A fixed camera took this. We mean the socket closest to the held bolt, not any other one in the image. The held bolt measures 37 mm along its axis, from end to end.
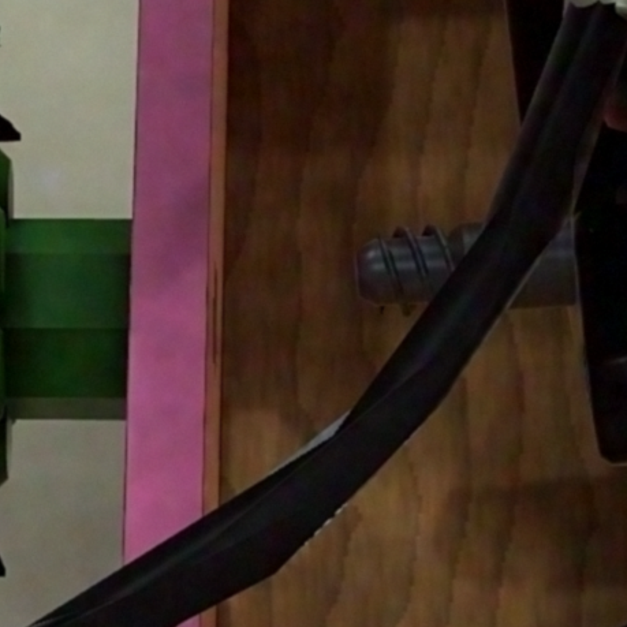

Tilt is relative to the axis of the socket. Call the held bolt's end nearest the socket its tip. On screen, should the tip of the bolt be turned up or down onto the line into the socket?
up

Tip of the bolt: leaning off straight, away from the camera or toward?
Toward

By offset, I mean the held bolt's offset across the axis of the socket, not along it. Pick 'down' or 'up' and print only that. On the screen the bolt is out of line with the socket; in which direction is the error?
up

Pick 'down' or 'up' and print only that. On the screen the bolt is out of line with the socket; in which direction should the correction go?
down
